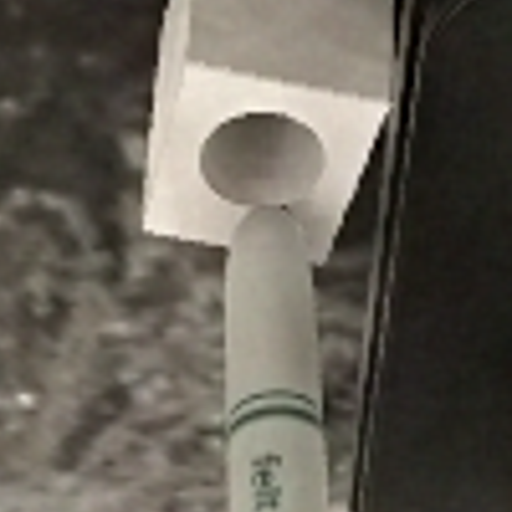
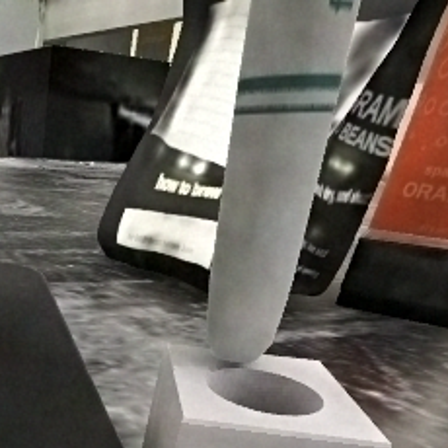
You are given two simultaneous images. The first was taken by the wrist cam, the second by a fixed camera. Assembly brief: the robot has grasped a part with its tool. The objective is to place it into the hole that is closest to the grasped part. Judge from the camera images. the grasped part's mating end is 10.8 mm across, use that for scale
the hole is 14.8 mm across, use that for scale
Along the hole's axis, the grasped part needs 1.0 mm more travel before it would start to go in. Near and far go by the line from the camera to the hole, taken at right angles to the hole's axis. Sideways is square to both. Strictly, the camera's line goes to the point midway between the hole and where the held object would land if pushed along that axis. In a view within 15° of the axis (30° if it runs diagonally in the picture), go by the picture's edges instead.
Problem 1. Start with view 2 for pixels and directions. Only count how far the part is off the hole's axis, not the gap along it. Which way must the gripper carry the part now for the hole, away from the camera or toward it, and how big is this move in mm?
Toward the camera, 7 mm.
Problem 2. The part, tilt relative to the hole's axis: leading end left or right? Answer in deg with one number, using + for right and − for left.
5.1
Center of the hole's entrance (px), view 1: (262, 161)
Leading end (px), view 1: (265, 220)
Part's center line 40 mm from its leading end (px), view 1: (278, 494)
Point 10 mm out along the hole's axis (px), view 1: (257, 225)
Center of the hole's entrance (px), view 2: (263, 390)
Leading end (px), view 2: (234, 358)
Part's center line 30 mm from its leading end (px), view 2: (282, 111)
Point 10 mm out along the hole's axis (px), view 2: (288, 315)
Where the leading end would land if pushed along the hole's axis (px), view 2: (232, 365)
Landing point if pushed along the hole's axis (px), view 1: (266, 214)
